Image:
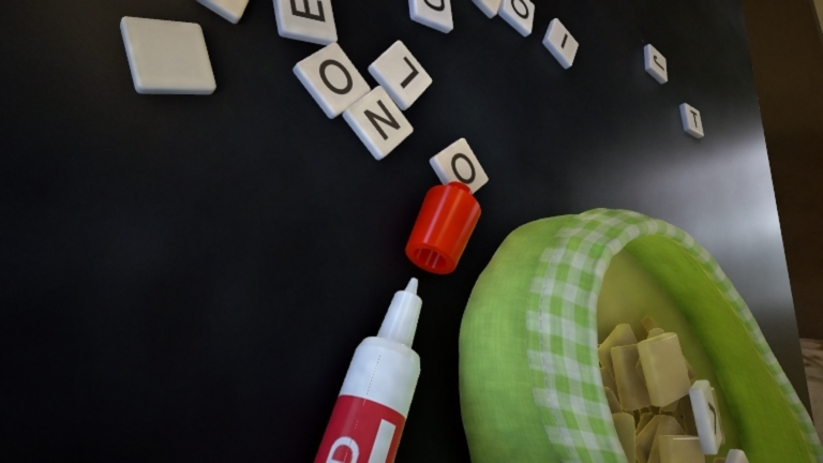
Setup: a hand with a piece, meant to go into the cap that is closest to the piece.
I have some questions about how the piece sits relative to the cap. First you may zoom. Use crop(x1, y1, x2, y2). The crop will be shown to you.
crop(340, 210, 510, 380)
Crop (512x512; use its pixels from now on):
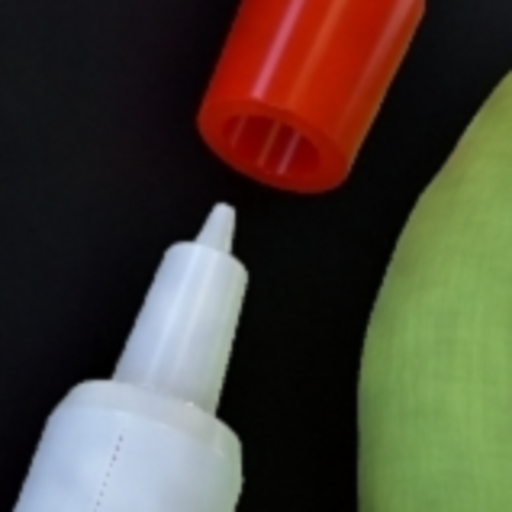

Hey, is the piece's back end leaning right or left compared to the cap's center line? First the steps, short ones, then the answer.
Leading end at (225, 207)
20 mm back along its center line: (162, 398)
If it were straight, that would be at (145, 391)
The difference has a component of 18.6 px right
At about 11.16 px/mm, that's 18.6 / 11.16 = 1.7 mm
Its back end leans asin(1.7 / 20) = 5° that way, so its leading end points left
So: right

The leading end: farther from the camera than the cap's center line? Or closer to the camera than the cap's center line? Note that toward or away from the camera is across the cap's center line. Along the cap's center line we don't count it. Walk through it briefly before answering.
Leading end at (225, 207), cap at (271, 147)
Gap along the axis ≈ 9.0 mm
Pushed straight in, it lands at (258, 133)
Its miss has a component of 7.6 px closer to the camera
Scale that way ≈ 4.89 px/mm
Offset = 7.6 / 4.89 = 1.6 mm
So: closer

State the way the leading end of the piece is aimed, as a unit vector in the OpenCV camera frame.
[0.29, -0.80, 0.52]
